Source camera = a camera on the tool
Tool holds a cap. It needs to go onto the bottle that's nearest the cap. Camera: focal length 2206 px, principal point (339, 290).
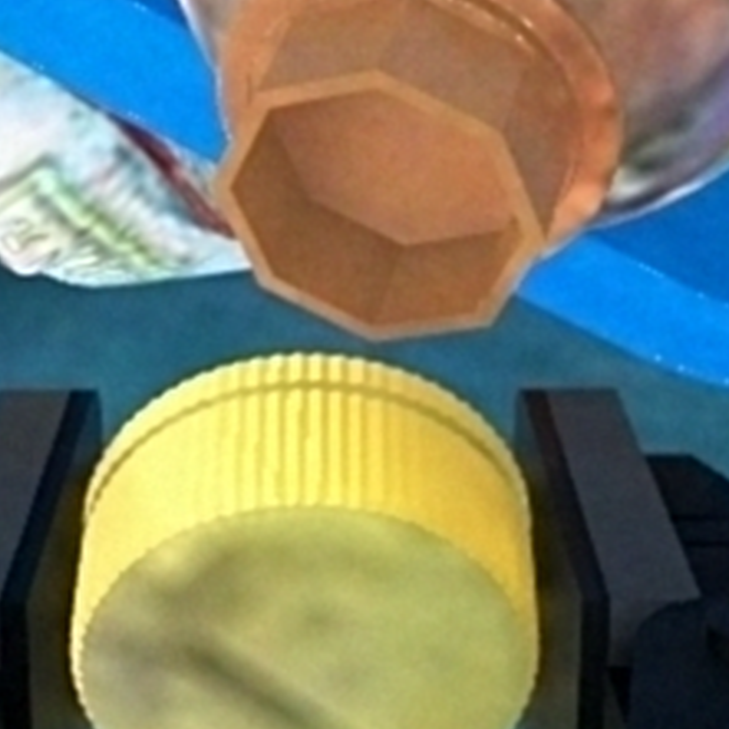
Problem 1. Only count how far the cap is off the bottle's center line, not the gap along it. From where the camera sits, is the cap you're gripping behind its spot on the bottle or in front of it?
Behind
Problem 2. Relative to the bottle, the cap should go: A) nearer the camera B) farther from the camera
A
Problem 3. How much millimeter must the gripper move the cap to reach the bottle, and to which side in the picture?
3.9 mm to the left
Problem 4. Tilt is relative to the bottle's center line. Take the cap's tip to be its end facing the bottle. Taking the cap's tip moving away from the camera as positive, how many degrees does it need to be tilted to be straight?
-10°
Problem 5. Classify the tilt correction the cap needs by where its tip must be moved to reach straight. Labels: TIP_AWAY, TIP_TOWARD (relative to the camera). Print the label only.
TIP_TOWARD
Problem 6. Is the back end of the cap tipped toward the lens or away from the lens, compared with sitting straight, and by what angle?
Toward the lens, 10°
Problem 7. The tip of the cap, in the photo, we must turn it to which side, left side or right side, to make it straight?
right
